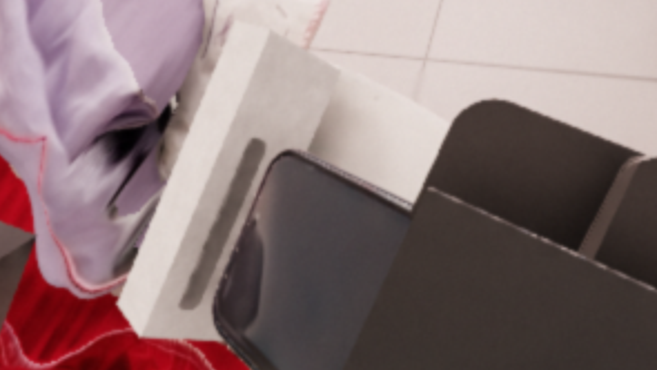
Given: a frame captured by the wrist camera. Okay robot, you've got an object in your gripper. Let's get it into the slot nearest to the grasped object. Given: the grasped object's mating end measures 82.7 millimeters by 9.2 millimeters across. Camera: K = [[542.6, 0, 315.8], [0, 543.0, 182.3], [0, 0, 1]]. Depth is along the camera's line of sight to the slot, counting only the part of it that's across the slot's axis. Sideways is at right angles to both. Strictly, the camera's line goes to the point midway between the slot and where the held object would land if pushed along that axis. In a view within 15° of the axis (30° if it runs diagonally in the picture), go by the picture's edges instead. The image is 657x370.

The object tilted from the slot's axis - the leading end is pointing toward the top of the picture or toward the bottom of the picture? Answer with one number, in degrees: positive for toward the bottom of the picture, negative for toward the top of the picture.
+0.6
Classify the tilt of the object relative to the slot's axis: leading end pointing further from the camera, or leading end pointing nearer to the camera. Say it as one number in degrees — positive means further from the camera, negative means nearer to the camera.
-0.4
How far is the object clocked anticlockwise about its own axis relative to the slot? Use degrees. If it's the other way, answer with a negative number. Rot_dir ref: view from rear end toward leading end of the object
+0.8
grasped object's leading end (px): (245, 231)
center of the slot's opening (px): (223, 226)
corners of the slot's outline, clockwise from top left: (250, 135), (269, 142), (196, 311), (176, 309)
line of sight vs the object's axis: 41.0 deg
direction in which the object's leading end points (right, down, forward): [-0.61, -0.33, 0.71]
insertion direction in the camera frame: [-0.60, -0.34, 0.72]
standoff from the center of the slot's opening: 17.3 mm
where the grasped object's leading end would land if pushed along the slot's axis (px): (225, 215)
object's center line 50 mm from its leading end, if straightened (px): (317, 288)
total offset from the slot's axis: 5.0 mm
